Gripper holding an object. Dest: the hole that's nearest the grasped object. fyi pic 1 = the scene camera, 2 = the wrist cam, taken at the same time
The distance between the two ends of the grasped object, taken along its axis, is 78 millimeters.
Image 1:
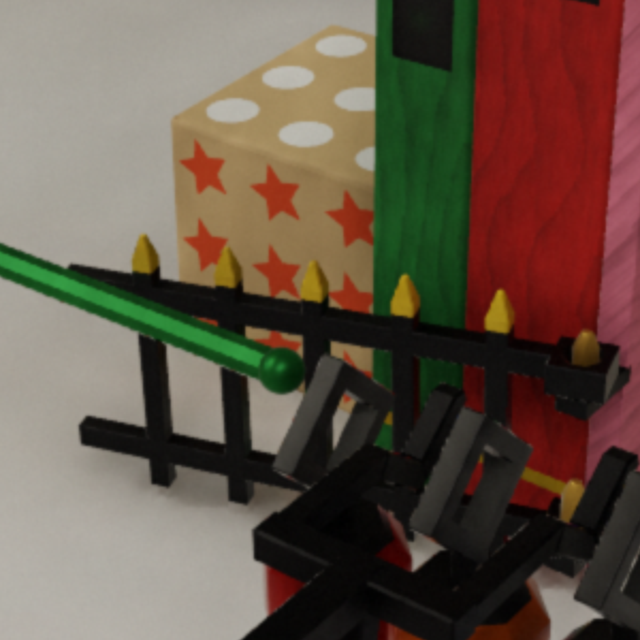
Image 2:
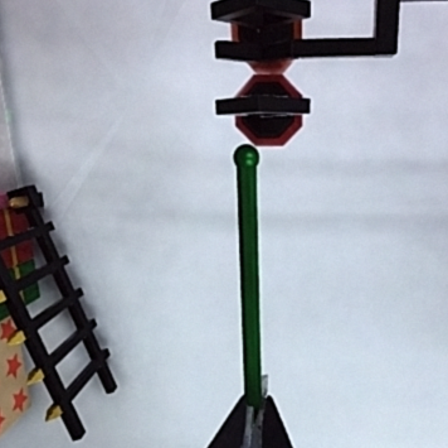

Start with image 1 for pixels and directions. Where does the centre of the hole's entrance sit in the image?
(459, 482)

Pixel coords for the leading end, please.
(300, 378)

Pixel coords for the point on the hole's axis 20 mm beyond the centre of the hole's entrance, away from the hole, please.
(303, 418)

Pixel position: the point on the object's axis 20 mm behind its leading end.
(164, 324)

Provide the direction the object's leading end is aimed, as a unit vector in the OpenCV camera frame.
[0.70, 0.30, -0.65]

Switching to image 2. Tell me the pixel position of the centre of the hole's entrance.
(260, 18)

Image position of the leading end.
(246, 143)

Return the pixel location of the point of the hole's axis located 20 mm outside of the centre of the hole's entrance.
(263, 128)

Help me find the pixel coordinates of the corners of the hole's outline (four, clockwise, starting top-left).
(229, 19), (258, 10), (292, 18), (263, 25)

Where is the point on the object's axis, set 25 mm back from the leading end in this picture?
(249, 264)

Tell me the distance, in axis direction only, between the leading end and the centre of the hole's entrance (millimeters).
22.8

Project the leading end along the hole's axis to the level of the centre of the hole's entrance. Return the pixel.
(241, 15)

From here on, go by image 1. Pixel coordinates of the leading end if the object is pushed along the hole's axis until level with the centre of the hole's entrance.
(478, 447)

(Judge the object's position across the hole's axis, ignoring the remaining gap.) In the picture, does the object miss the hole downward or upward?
It misses upward in the picture.

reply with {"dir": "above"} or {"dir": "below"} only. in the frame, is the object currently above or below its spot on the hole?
{"dir": "above"}

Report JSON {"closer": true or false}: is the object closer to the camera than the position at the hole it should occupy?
{"closer": false}

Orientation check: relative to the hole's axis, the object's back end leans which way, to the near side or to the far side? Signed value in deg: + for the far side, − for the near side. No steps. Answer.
0

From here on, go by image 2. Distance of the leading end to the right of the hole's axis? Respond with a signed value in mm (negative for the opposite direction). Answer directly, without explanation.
-3.6

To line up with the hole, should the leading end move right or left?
right
